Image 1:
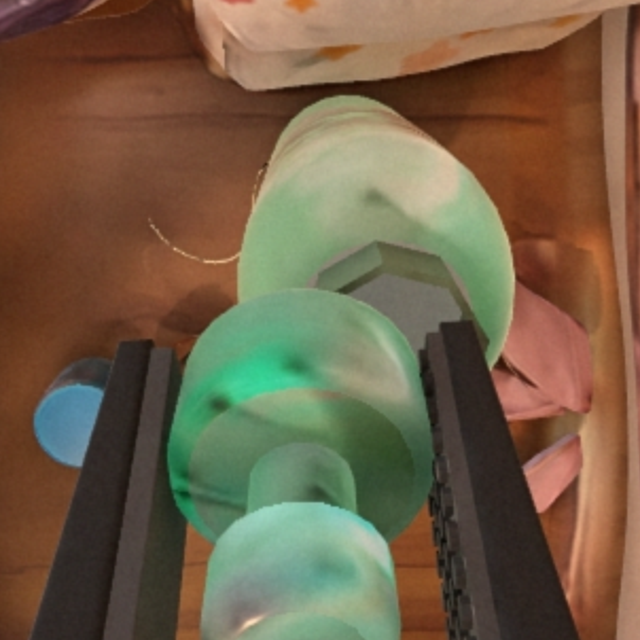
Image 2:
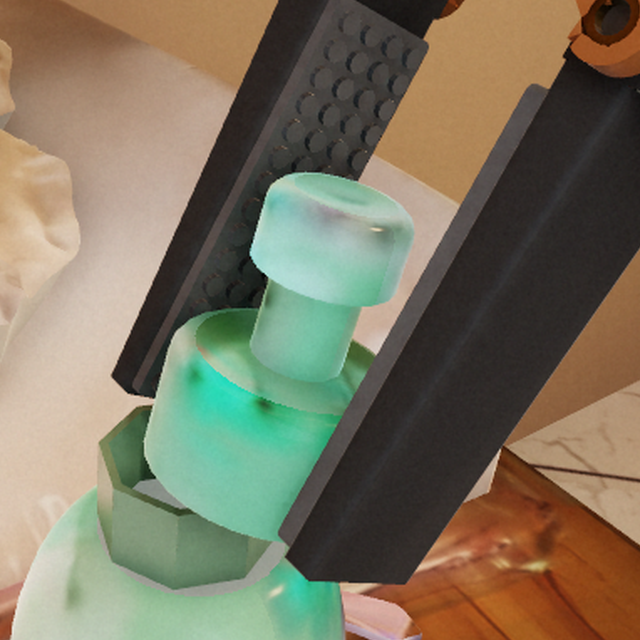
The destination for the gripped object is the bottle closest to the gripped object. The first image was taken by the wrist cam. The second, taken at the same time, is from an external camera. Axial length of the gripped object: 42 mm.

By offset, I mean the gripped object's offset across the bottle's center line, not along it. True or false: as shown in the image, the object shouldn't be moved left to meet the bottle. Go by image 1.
True
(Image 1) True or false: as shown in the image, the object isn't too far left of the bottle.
False
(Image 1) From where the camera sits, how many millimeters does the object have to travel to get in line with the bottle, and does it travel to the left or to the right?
14.0 mm, to the right
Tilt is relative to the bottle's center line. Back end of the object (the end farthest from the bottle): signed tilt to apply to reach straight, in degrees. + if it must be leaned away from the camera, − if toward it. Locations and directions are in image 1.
-13°
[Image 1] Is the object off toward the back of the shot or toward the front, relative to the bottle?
Toward the back
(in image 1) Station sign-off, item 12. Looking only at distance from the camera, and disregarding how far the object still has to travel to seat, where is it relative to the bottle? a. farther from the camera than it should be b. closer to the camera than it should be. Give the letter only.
a
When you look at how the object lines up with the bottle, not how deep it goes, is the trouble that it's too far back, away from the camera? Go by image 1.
Yes
